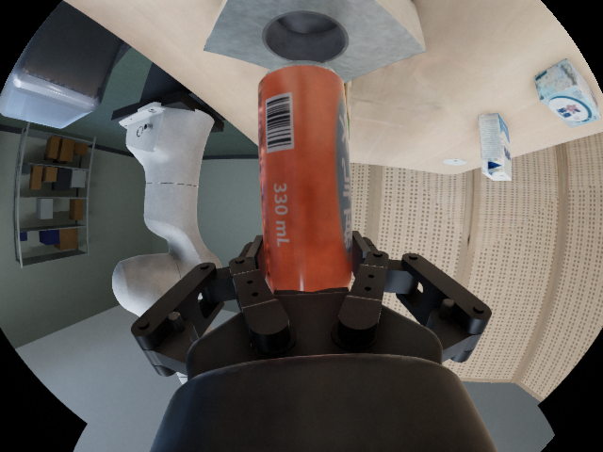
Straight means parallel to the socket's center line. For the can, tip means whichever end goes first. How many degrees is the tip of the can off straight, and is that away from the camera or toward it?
4°, toward the camera
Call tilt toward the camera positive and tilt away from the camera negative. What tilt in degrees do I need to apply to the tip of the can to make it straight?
-4°
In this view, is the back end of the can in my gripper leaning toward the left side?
No
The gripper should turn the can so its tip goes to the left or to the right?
So the tip goes to the right.
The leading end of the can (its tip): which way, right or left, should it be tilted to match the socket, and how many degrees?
Right, 7°
